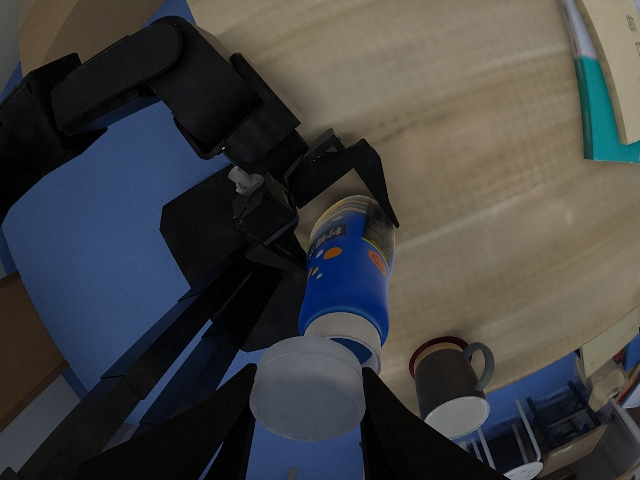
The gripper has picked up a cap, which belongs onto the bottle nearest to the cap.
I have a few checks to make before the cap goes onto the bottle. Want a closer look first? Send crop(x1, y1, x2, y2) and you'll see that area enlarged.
crop(190, 230, 440, 480)
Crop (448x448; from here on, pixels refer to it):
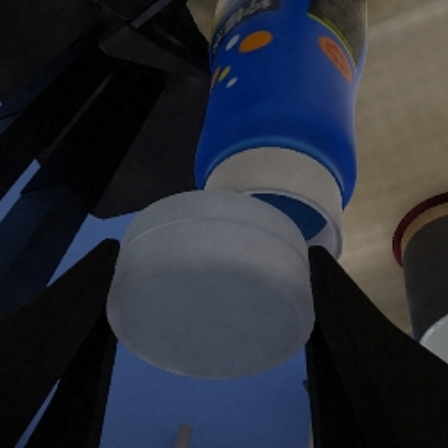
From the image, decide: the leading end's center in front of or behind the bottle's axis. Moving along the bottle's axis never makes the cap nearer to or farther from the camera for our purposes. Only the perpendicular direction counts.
behind
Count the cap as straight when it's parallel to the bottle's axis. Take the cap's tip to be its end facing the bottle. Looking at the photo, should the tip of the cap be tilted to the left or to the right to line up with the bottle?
To the right.
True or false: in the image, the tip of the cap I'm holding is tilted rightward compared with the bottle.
False
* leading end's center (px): (214, 259)
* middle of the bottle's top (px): (267, 245)
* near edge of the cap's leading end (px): (223, 188)
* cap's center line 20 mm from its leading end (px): (209, 329)
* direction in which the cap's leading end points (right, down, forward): [0.02, -0.31, 0.95]
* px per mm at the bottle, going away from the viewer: 3.2
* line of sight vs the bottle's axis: 43°
